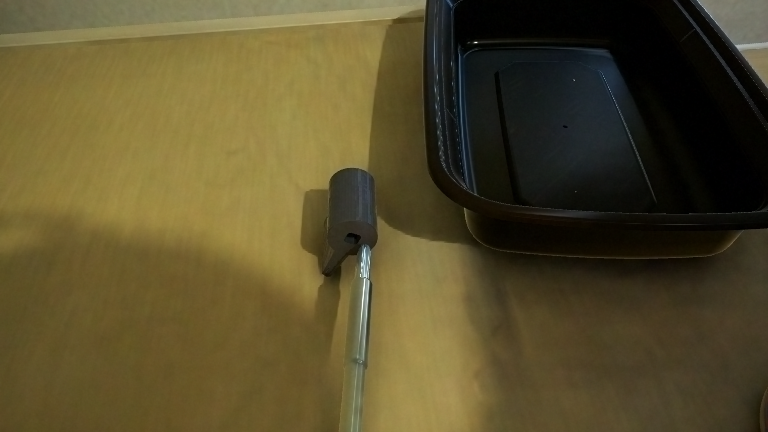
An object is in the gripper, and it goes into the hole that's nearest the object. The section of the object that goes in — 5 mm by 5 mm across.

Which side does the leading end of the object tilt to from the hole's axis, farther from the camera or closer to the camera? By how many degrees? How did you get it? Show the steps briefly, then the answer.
If it were straight, the object would be seen about 47° from end-on
It's seen about 42° from end-on
Its back end leans 47 - 42 = 5° closer to the camera, so its leading end points farther from the camera
So: farther, 5°
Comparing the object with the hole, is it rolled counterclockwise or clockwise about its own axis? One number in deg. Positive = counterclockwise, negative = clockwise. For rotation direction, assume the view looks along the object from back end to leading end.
4
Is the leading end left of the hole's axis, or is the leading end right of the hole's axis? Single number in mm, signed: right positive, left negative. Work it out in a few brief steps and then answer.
Leading end at (364, 243), hole at (352, 238)
Gap along the axis ≈ 2.6 mm
Pushed straight in, it lands at (364, 238)
Its miss has a component of 12.2 px right
Scale that way ≈ 2.55 px/mm
Offset = 12.2 / 2.55 = 4.8 mm
So: 4.8
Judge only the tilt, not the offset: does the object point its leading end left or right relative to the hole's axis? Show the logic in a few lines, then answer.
Leading end at (364, 243)
50 mm back along its center line: (356, 348)
If it were straight, that would be at (367, 356)
The difference has a component of 11.2 px left
At about 3.09 px/mm, that's 11.2 / 3.09 = 3.6 mm
Its back end leans asin(3.6 / 50) = 4° that way, so its leading end points right
So: right
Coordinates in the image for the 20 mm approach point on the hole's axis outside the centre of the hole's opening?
(352, 278)
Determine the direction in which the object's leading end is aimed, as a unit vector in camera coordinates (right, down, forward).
[0.03, -0.63, 0.77]
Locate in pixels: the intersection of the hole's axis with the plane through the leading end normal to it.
(352, 243)
